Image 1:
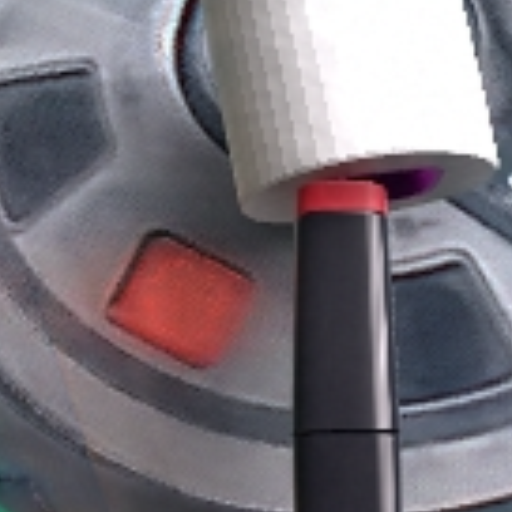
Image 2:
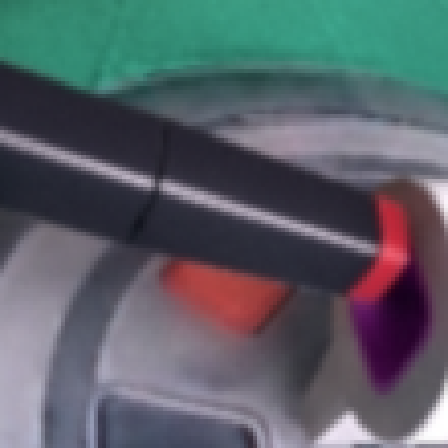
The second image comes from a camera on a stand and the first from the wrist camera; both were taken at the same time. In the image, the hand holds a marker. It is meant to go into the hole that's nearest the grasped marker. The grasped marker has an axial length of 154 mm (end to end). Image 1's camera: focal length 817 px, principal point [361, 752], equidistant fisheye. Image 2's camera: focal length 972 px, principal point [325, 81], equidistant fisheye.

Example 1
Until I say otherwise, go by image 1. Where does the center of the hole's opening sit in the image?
[370, 189]
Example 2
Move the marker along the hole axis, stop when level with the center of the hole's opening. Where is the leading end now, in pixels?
[338, 184]
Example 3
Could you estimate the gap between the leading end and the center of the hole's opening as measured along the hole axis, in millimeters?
1.2 mm
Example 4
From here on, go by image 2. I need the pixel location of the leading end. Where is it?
[389, 254]
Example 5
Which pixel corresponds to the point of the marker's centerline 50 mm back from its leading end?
[49, 151]
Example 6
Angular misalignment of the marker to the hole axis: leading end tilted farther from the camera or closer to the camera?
closer
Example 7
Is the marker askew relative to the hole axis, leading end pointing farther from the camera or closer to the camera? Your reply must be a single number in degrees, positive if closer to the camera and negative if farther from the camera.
2
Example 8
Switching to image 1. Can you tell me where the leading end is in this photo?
[339, 191]
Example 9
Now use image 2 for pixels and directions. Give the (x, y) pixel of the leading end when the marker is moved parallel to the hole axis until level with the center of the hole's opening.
[396, 254]
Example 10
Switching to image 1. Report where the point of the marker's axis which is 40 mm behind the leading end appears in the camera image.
[345, 456]
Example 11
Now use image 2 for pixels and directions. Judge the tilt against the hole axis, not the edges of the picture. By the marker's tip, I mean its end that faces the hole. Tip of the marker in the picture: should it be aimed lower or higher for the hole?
higher
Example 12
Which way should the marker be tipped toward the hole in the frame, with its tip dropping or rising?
rising
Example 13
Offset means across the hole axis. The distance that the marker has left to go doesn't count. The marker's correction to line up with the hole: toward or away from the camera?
Away
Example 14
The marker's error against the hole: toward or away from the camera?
Toward
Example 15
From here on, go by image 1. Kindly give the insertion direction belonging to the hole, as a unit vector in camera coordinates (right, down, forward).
[-0.18, -0.89, -0.42]
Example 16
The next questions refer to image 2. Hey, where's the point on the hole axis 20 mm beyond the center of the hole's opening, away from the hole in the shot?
[258, 303]
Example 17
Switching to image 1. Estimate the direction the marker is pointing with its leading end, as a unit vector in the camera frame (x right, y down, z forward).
[-0.02, -0.95, -0.32]
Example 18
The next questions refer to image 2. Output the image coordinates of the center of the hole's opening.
[388, 309]
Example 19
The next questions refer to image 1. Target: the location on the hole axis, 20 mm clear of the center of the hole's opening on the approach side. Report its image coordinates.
[393, 311]
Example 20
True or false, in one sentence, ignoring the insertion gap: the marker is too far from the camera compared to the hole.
False, it is not too far from the camera.
